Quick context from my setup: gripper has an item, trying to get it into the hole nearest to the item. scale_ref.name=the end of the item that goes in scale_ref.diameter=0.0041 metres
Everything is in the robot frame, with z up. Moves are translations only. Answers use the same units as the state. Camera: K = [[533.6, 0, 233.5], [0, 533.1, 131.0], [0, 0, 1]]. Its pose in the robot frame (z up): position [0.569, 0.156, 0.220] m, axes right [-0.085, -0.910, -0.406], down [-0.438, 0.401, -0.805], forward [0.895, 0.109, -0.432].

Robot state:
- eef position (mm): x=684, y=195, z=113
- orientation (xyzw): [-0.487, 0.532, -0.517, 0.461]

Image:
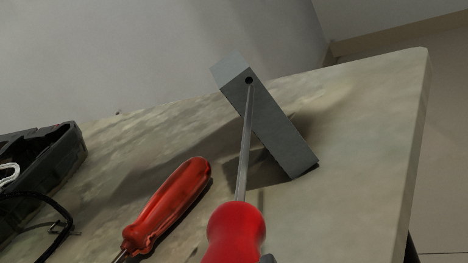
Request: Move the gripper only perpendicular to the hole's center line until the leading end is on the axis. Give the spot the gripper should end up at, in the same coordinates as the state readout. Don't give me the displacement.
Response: x=684, y=195, z=113

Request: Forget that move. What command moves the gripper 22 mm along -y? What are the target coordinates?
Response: x=684, y=173, z=113

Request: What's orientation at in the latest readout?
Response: [-0.487, 0.532, -0.517, 0.461]
